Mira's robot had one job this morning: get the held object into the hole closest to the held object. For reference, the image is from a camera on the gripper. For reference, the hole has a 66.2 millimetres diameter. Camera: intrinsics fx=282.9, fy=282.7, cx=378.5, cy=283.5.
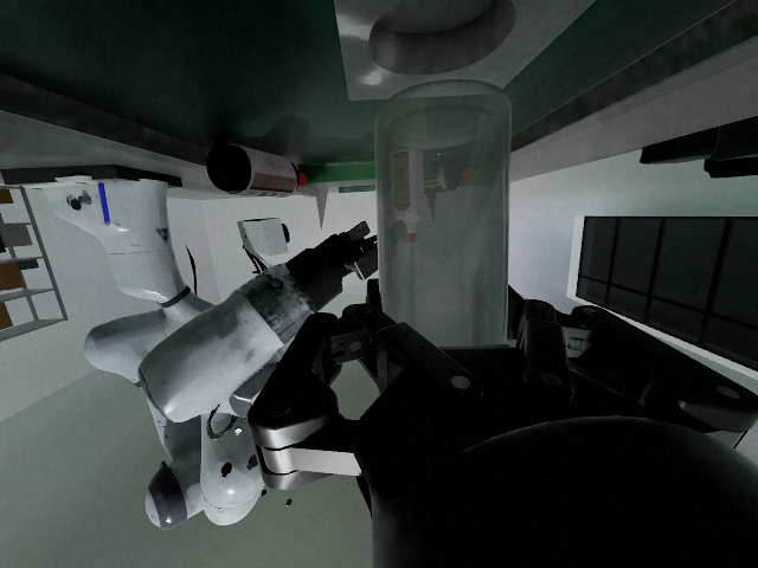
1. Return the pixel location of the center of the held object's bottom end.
[438, 115]

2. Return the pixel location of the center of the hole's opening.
[437, 41]

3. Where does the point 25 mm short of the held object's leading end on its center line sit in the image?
[438, 166]

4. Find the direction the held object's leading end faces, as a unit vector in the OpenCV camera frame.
[-0.03, -0.99, -0.11]

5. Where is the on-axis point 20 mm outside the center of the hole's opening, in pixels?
[437, 88]

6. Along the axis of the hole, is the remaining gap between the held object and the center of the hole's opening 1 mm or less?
No

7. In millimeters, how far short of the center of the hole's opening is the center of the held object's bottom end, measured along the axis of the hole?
31.6 mm

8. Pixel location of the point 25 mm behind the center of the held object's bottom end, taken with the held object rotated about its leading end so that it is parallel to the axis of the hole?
[438, 167]

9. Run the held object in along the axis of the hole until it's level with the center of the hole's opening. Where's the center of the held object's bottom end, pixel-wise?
[437, 41]

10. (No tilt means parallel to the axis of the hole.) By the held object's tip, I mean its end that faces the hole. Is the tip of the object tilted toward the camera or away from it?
away

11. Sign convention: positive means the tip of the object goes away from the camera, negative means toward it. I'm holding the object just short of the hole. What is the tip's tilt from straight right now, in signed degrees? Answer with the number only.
7

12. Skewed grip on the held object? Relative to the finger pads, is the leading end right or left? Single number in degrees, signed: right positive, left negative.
-1
